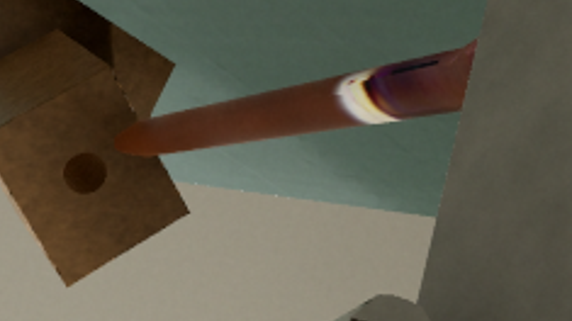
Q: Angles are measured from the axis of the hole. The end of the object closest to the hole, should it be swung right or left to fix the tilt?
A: It should be swung right.

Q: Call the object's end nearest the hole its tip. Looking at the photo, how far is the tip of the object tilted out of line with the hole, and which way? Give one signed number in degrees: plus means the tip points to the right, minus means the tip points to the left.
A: -6°

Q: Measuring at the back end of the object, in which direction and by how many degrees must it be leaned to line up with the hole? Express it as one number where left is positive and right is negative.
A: +6°

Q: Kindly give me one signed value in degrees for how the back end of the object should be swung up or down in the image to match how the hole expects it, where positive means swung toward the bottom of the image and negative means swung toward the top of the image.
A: +15°

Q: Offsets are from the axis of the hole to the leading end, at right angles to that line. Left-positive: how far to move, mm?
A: 6.5 mm

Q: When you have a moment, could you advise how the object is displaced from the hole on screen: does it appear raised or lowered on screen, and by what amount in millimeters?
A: Raised, 5.5 mm
